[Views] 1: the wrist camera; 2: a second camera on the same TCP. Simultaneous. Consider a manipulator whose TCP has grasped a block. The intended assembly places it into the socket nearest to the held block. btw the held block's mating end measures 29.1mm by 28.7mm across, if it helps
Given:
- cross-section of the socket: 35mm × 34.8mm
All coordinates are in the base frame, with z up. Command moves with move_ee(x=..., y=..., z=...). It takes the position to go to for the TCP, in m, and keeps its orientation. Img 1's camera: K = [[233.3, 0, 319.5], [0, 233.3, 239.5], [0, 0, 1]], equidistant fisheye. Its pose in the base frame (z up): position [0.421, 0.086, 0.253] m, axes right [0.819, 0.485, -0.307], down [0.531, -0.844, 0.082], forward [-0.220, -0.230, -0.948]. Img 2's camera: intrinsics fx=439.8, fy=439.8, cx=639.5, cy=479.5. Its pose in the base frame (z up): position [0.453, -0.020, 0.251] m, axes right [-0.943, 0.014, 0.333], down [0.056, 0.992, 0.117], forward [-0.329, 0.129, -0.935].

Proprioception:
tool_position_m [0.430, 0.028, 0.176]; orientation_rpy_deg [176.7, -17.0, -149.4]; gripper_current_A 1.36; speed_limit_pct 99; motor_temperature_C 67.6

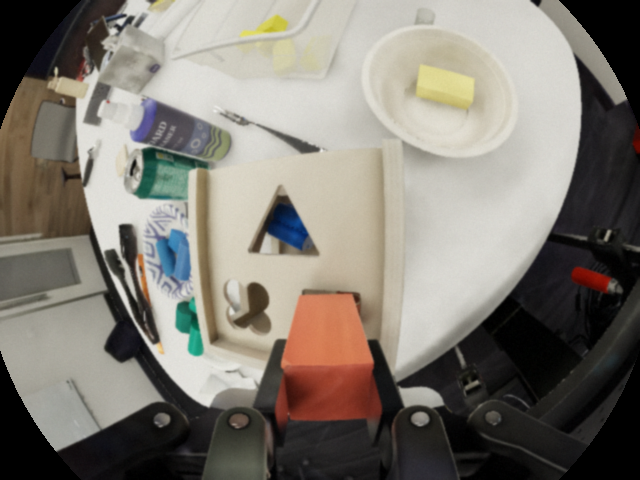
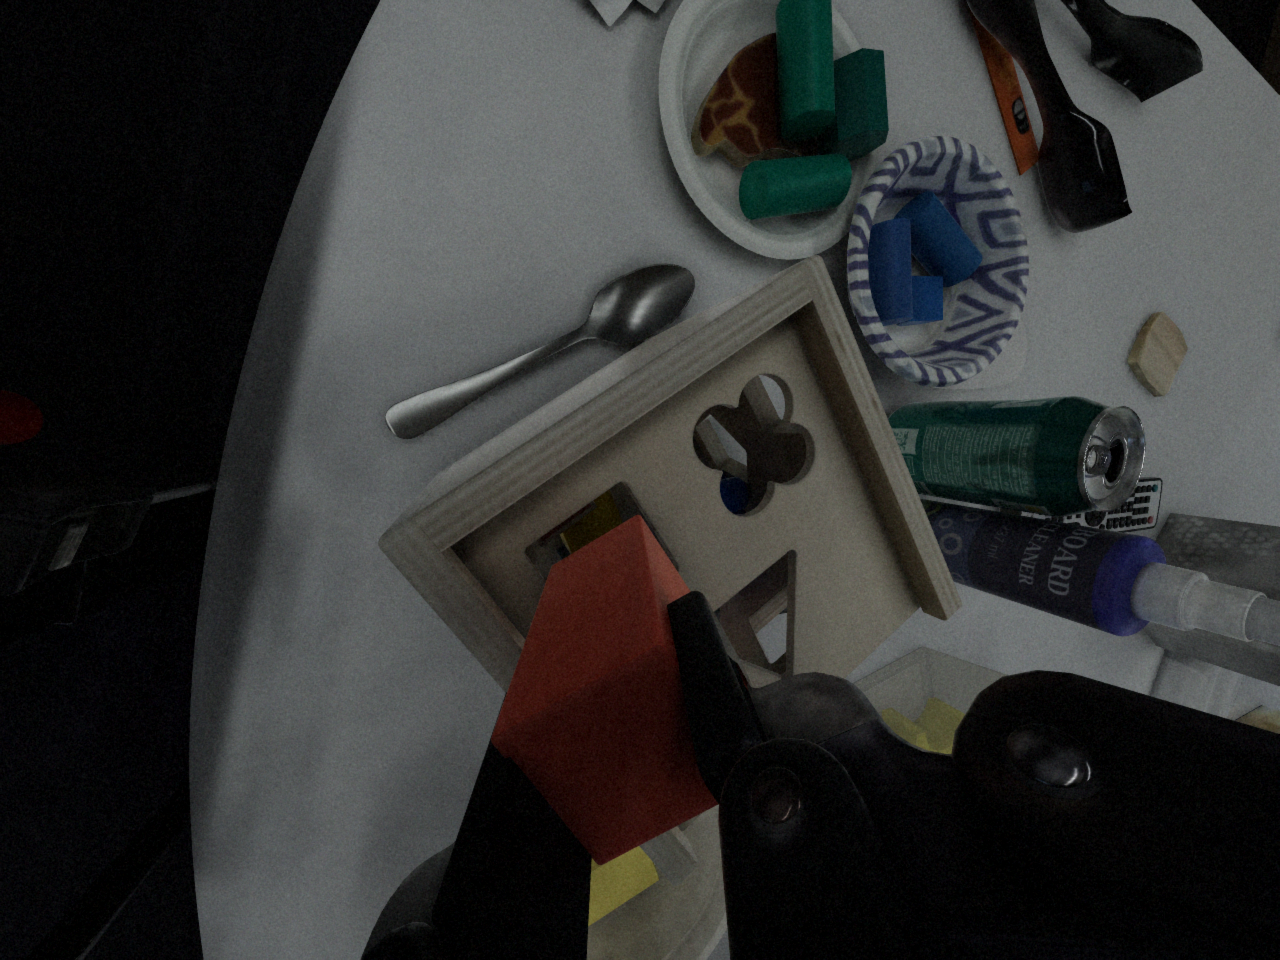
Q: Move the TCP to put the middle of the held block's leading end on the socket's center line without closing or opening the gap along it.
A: move_ee(x=0.432, y=0.025, z=0.176)
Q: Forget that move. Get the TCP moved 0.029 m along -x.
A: move_ee(x=0.401, y=0.028, z=0.176)
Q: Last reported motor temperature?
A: 67.6 C
